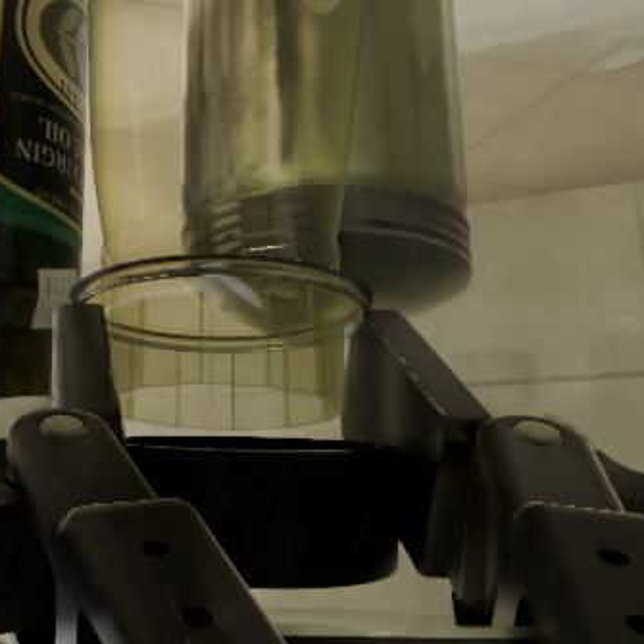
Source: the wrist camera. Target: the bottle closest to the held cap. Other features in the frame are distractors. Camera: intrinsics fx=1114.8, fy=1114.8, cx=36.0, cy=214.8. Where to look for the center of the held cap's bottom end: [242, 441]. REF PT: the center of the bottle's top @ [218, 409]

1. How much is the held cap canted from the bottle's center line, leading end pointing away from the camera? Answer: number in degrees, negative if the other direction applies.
-12

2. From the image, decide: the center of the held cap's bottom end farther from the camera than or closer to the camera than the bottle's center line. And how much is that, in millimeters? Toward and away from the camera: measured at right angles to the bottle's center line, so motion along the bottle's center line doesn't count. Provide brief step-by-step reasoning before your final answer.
Leading end at [242, 441], bottle at [218, 409]
Gap along the axis ≈ 5.3 mm
Pushed straight on, it lands at [241, 402]
Its miss has a component of 6.7 px closer to the camera
Scale that way ≈ 1.42 px/mm
Offset = 6.7 / 1.42 = 4.7 mm
Answer: 4.7 mm closer
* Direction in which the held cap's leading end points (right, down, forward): [0.02, -0.99, 0.15]
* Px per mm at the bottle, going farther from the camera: 1.4
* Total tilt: 12°
